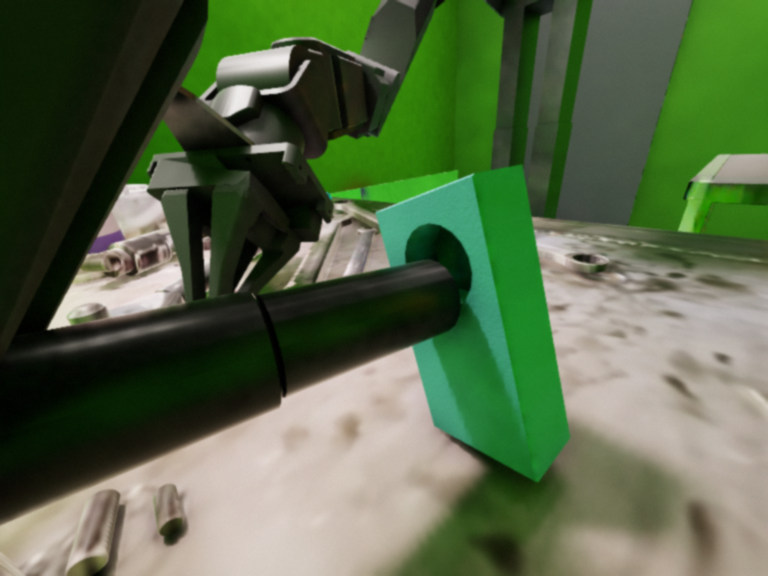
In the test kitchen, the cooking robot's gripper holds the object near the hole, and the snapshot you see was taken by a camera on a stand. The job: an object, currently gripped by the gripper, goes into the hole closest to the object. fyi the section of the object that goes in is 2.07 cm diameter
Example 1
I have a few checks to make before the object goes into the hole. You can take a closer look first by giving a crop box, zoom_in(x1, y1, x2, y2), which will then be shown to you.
zoom_in(70, 136, 510, 576)
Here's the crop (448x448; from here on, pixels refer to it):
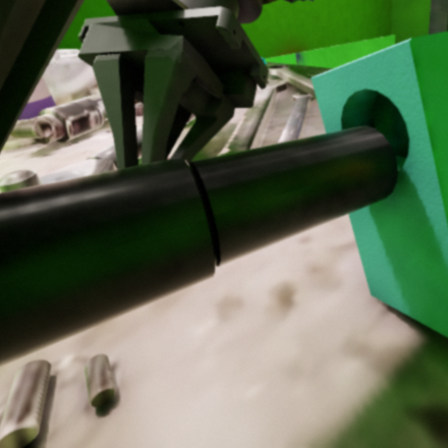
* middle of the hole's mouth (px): (371, 134)
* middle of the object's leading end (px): (370, 163)
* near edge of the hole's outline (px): (403, 117)
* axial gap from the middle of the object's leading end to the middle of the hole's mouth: 2 mm
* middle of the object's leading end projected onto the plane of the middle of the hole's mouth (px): (375, 160)
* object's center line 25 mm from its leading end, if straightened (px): (295, 199)
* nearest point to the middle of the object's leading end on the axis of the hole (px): (366, 136)
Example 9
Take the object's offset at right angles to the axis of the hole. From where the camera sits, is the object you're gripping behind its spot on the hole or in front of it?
Behind
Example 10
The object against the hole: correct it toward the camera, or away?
toward the camera
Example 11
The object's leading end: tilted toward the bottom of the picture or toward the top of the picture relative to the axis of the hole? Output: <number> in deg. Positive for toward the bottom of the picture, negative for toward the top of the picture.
7
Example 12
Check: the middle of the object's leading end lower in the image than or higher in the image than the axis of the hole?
lower
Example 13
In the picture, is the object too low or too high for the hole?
It's too low in the picture.
